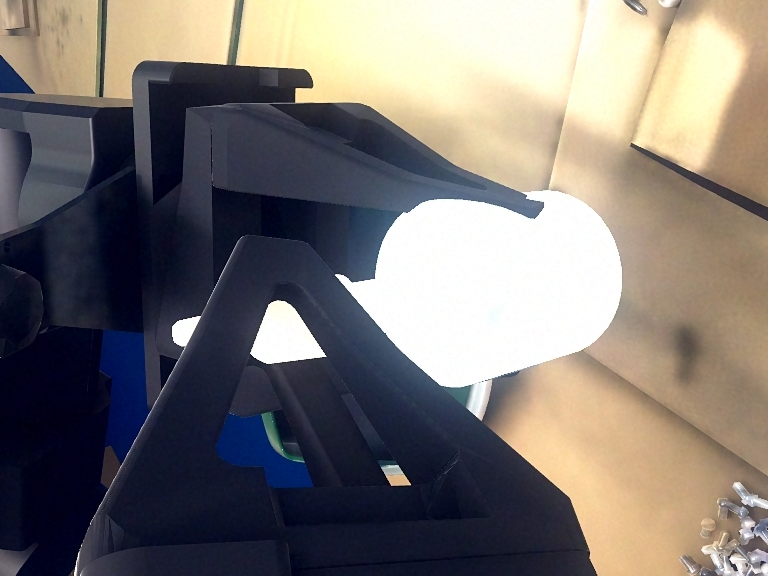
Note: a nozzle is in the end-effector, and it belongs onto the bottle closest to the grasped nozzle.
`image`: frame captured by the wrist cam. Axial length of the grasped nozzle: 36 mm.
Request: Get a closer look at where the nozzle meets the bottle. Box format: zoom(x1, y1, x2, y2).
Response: zoom(110, 120, 450, 460)
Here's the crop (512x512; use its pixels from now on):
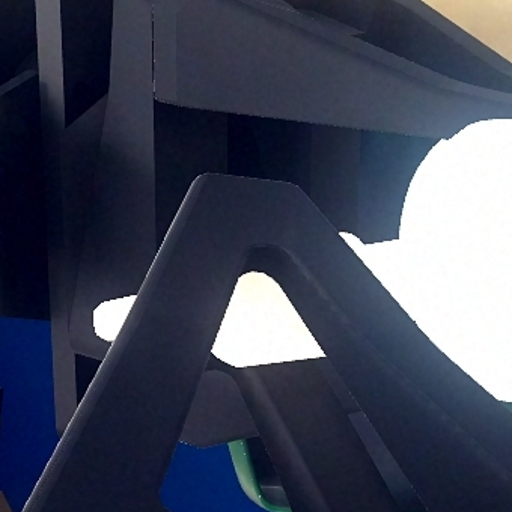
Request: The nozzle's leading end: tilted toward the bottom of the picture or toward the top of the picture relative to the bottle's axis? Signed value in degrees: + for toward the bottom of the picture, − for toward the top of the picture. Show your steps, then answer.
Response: Leading end at (349,292)
30 mm back along its center line: (143,317)
If it were straight, that would be at (152,330)
The difference has a component of 14.7 px toward the top of the picture
At about 7.9 px/mm, that's 14.7 / 7.9 = 1.9 mm
Its rear end leans asin(1.9 / 30) = 4° that way, so its leading end points toward the bottom of the picture
Answer: 4
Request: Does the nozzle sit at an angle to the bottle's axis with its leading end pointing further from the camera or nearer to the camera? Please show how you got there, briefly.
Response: If it were straight, the nozzle would be seen about 57° from end-on
It's seen about 61° from end-on
Its rear end leans 61 - 57 = 4° further from the camera, so its leading end points nearer to the camera
Answer: nearer
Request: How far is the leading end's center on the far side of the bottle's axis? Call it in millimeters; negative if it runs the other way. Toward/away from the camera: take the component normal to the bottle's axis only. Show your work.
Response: Leading end at (349,292), bottle at (359,289)
Gap along the axis ≈ 3.5 mm
Pushed straight on, it lands at (369,288)
Its miss has a component of 9.4 px nearer to the camera
Scale that way ≈ 3.85 px/mm
Offset = 9.4 / 3.85 = 2.4 mm
Answer: -2.4
